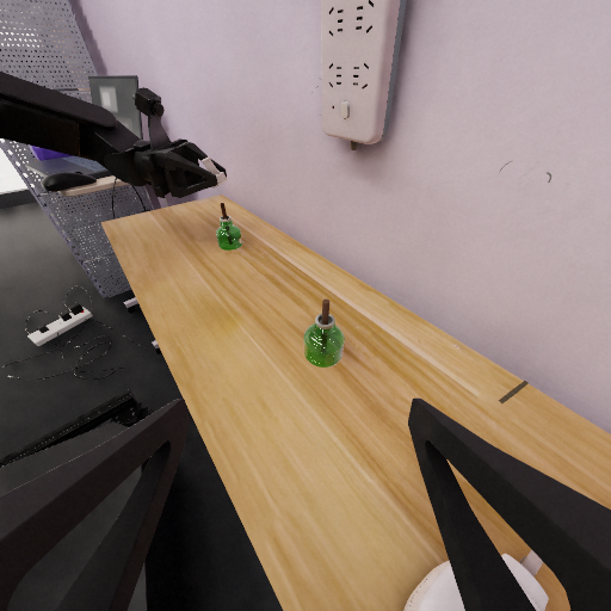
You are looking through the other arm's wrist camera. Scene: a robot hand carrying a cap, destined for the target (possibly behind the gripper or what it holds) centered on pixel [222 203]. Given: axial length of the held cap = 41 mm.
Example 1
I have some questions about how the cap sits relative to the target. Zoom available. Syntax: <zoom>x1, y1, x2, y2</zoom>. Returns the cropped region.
<zoom>150, 130, 270, 250</zoom>
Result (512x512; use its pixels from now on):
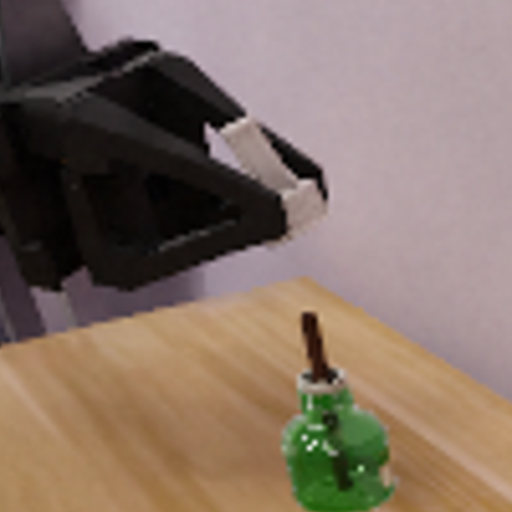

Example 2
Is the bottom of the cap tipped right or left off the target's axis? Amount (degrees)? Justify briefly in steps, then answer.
Bottom at (299, 230)
30 mm back along its center line: (254, 153)
If it were straight, that would be at (282, 147)
The difference has a component of 29.0 px left
At about 2.71 px/mm, that's 29.0 / 2.71 = 10.7 mm
Its back end leans asin(10.7 / 30) = 21° that way, so its bottom points right
Answer: 21° right

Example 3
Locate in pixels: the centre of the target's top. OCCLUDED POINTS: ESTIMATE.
(307, 314)

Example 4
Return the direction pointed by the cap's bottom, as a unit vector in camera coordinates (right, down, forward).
[0.39, 0.71, 0.58]

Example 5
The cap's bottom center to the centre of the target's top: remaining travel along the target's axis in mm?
31.2 mm

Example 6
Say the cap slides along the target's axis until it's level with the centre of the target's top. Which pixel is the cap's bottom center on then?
(316, 309)
